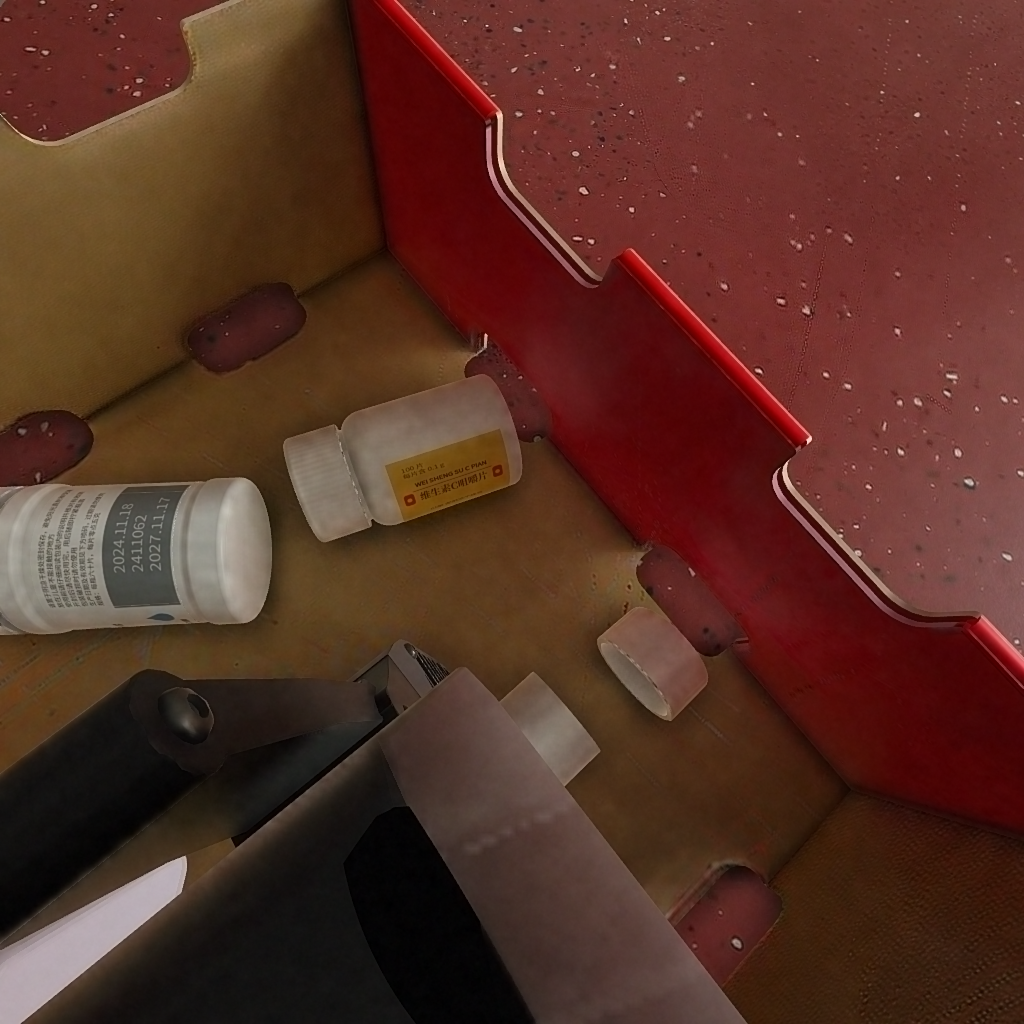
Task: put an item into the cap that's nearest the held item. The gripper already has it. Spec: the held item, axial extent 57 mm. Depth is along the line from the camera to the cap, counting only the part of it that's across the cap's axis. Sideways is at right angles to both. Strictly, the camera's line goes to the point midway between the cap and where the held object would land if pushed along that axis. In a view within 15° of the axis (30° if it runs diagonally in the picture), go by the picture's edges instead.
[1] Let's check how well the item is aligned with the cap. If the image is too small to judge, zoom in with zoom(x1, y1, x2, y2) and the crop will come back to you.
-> zoom(460, 510, 720, 770)
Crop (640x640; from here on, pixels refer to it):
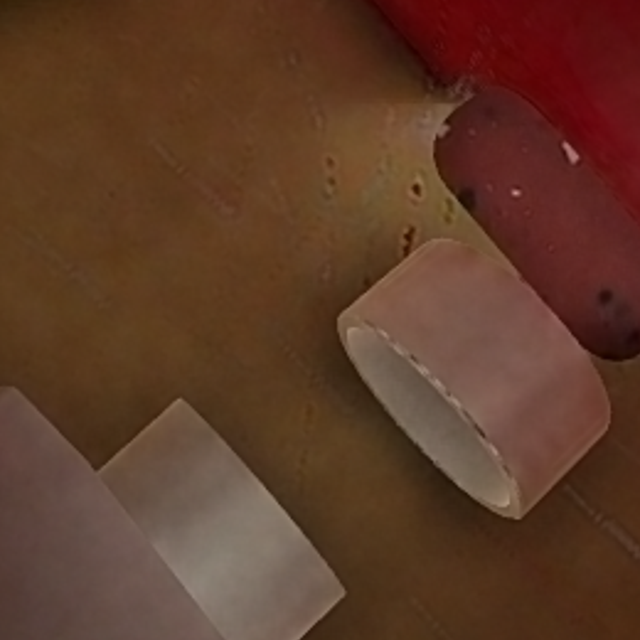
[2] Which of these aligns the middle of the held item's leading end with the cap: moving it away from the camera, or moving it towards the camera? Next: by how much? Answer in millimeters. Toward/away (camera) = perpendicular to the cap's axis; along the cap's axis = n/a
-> Away, 14.1 mm
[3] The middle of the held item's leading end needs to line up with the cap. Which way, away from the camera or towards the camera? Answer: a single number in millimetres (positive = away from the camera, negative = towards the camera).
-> 14.1
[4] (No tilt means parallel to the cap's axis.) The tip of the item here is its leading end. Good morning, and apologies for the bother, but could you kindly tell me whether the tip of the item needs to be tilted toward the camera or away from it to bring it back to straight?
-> Away
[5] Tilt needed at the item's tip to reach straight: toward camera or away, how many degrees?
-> Away, 3°
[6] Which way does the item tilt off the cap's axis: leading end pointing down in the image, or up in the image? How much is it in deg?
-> Up, 1°
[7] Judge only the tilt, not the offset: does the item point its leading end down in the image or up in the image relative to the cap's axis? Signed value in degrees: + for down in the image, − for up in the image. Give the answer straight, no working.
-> -1
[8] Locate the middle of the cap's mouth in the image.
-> (425, 415)
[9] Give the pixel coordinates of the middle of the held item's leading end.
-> (260, 493)
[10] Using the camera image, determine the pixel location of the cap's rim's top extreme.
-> (347, 329)
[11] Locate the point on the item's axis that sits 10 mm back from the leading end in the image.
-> (189, 559)
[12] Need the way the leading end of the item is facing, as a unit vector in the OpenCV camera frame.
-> [0.76, -0.62, 0.20]
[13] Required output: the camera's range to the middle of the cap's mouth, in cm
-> 17.8 cm
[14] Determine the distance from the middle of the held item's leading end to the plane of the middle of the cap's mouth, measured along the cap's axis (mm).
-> 22.4 mm
